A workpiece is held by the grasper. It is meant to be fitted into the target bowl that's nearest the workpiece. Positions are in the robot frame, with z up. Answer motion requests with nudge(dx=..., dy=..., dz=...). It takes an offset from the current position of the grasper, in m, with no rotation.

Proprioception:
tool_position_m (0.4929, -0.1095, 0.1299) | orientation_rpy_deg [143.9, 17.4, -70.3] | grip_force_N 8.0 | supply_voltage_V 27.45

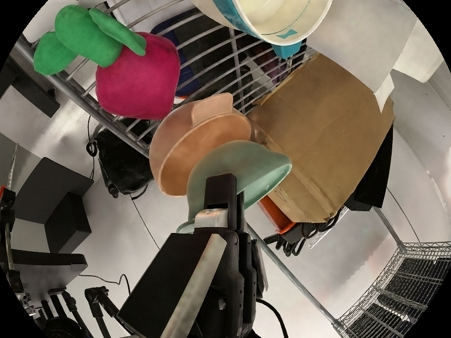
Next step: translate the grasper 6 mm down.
nudge(dx=0.0000, dy=0.0000, dz=-0.0060)
